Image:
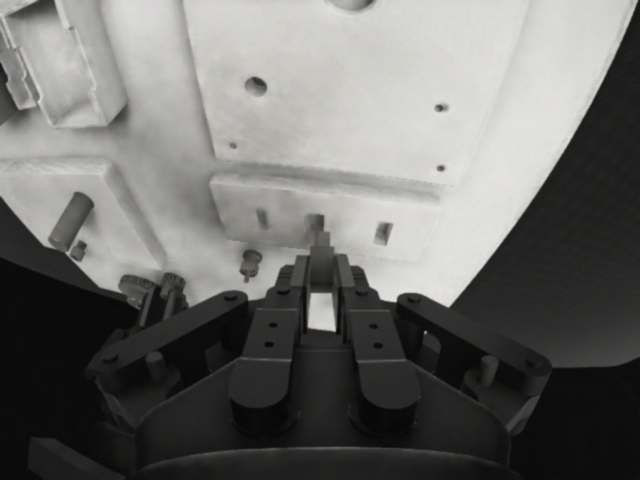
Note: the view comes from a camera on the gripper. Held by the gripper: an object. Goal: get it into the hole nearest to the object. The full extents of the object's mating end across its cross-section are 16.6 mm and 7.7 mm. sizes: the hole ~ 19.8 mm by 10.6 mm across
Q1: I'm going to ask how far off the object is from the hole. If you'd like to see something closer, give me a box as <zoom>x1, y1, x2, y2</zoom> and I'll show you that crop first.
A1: <zoom>260, 190, 390, 320</zoom>
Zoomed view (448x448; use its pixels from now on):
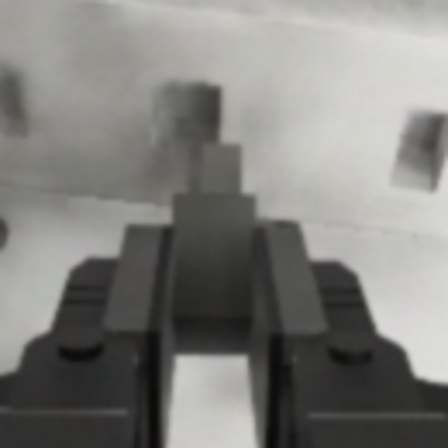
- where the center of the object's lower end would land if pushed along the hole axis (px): [220, 128]

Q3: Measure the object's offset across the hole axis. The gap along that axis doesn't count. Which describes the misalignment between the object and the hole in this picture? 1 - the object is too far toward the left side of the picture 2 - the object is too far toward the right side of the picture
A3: 2

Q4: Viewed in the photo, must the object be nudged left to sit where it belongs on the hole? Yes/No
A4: Yes
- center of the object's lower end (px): [214, 166]
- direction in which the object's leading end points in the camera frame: [0.02, -0.92, 0.40]
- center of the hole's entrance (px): [185, 123]

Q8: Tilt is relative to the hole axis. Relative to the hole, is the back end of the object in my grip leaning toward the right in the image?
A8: Yes

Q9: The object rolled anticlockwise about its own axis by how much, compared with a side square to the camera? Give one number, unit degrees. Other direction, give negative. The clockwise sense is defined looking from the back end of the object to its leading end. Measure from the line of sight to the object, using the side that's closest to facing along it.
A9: -0.5
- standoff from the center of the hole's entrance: 0.007 m

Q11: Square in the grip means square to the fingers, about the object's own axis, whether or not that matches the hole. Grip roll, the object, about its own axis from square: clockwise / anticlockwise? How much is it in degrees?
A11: 0.0 deg
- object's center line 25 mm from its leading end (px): [212, 325]

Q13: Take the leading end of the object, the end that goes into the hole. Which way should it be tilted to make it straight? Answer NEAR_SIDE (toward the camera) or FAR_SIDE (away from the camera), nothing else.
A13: FAR_SIDE

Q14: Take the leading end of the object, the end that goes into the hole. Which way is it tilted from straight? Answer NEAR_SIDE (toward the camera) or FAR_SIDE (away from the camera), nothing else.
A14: NEAR_SIDE
